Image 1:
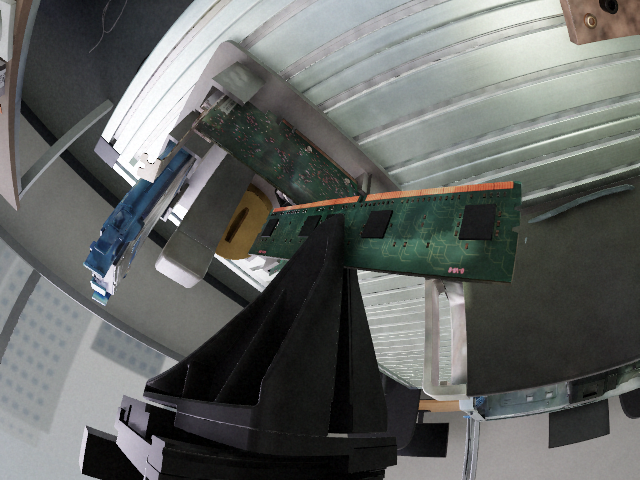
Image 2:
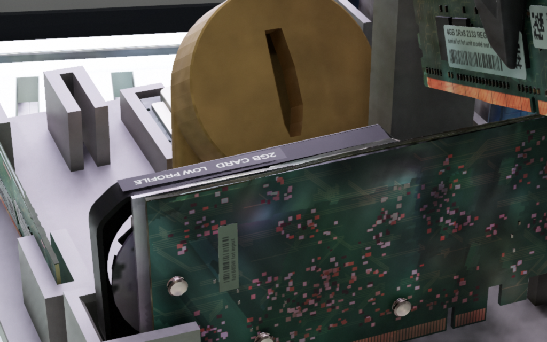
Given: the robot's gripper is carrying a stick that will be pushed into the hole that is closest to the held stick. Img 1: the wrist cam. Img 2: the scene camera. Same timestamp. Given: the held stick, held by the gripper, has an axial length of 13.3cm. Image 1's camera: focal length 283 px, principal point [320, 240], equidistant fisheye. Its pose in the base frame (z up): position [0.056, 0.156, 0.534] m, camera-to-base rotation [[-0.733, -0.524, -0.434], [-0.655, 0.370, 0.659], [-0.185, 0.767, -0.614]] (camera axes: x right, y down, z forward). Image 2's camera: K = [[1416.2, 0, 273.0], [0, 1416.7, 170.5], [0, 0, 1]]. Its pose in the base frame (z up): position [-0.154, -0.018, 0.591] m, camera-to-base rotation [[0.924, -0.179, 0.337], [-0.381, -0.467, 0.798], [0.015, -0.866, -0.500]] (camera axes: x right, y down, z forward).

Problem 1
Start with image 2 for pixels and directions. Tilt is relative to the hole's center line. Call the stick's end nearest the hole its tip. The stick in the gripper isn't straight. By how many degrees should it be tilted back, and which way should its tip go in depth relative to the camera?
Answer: 9.5°, tip toward the camera
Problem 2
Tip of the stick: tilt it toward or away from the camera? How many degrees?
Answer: Toward, 9.5°
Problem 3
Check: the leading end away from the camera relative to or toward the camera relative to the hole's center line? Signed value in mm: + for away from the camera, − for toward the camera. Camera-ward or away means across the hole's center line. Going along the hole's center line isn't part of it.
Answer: 2.8
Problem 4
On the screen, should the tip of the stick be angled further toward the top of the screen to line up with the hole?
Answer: No
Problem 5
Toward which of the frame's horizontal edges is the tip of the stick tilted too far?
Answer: Toward the top edge
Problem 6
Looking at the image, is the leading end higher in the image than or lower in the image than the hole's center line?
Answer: higher
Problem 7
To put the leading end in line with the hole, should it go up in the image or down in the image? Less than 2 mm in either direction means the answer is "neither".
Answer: neither
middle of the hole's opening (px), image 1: [236, 224]
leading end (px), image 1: [260, 231]
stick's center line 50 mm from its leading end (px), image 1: [314, 230]
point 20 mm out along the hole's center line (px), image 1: [240, 225]
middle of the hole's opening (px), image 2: [286, 82]
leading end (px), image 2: [418, 28]
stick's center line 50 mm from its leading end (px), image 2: [490, 36]
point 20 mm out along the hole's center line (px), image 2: [308, 74]
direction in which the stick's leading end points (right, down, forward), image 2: [-0.23, -0.13, 0.96]
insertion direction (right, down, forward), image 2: [-0.33, 0.06, 0.94]
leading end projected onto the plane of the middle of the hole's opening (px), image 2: [292, 74]
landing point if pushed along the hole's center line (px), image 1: [233, 224]
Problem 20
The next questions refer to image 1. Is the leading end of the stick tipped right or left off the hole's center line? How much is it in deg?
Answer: left, 12.1°
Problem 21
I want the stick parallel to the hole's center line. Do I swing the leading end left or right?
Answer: right
